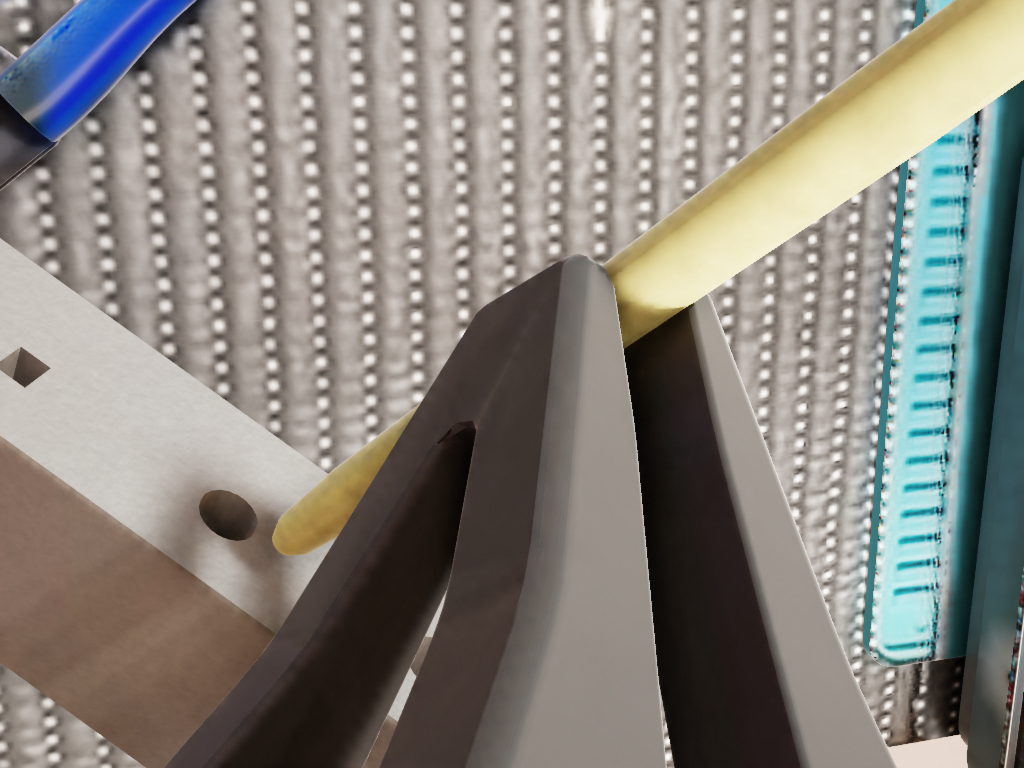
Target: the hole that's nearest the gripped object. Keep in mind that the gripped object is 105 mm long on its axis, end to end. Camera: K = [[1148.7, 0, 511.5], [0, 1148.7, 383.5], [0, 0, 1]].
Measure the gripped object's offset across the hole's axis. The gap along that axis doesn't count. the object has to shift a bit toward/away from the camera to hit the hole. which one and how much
away, 4.6 mm

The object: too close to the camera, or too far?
Too close

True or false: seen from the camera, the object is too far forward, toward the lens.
True

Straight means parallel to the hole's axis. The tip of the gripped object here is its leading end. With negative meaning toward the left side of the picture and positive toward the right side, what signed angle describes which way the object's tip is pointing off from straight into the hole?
-13°

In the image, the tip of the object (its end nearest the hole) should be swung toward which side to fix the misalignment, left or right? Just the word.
right

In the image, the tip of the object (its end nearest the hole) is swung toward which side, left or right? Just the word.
left

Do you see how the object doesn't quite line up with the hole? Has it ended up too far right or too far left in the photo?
It's ended up too far right.

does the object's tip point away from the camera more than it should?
yes

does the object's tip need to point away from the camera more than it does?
no
